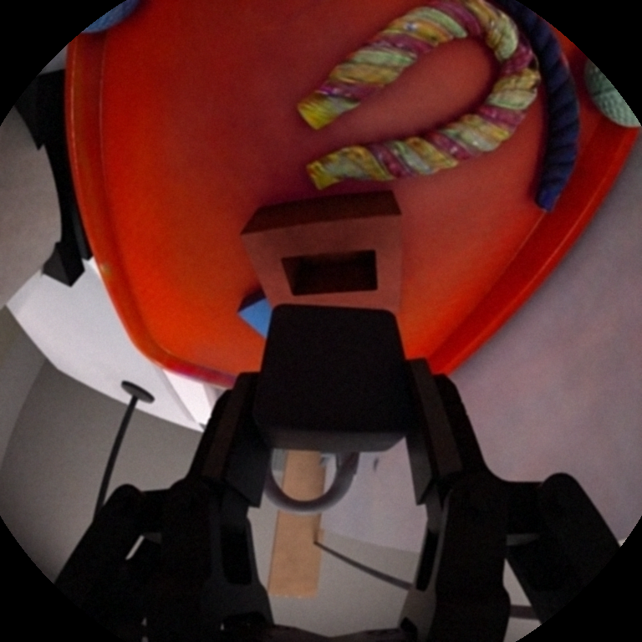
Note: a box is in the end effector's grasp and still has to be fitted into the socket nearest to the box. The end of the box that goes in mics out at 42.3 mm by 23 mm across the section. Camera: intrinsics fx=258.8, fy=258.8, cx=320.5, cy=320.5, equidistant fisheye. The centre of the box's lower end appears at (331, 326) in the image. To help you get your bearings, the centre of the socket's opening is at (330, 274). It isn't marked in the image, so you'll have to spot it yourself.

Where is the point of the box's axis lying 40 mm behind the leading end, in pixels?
(333, 433)
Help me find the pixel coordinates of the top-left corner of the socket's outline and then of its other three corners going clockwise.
(279, 258), (375, 248), (378, 290), (292, 296)
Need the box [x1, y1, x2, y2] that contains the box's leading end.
[275, 301, 392, 347]
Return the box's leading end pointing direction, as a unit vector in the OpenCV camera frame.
[0.01, -0.74, 0.68]
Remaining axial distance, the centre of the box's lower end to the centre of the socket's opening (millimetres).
33.7 mm
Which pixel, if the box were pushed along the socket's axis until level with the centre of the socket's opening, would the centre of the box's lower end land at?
(336, 271)
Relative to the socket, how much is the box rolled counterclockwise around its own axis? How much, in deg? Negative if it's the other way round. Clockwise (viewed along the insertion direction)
-15
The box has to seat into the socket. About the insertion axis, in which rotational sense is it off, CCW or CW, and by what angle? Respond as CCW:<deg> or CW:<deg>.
CW:15
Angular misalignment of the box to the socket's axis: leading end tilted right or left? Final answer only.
left
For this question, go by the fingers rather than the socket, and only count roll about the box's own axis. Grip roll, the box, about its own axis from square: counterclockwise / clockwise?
clockwise
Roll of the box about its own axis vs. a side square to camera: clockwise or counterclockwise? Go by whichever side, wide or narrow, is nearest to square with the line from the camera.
clockwise
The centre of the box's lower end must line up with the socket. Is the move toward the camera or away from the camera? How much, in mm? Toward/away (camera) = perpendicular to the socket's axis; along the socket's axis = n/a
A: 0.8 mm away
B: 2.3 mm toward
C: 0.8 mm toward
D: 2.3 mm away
D
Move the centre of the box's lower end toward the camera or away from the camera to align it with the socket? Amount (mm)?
away, 2.3 mm
